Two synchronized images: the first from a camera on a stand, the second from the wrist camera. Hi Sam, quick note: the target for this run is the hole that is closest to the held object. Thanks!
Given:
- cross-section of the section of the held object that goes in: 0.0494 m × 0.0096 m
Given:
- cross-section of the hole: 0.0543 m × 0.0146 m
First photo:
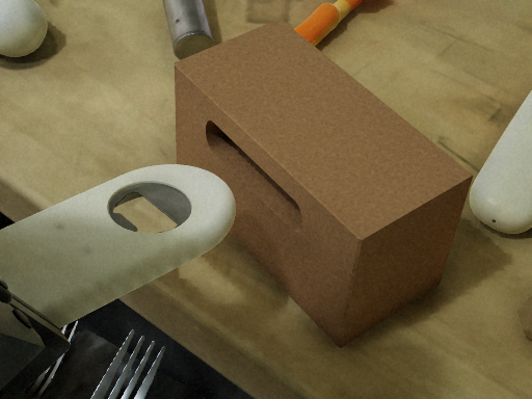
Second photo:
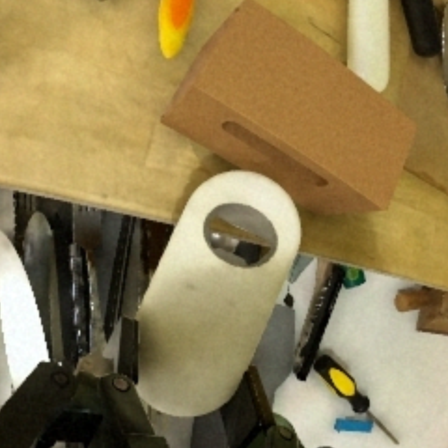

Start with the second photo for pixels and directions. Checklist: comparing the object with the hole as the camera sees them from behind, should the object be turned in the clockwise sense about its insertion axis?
Yes

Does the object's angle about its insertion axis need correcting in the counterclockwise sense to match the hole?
No.

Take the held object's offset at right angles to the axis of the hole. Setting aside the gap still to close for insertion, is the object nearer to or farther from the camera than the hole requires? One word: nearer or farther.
nearer

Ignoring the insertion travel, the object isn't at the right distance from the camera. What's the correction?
Move it farther from the camera.

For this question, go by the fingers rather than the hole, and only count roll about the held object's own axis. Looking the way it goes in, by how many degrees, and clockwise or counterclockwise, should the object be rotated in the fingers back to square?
It should be rotated 13° clockwise back to square.

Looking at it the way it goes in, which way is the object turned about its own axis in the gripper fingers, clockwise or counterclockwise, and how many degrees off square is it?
13° counterclockwise
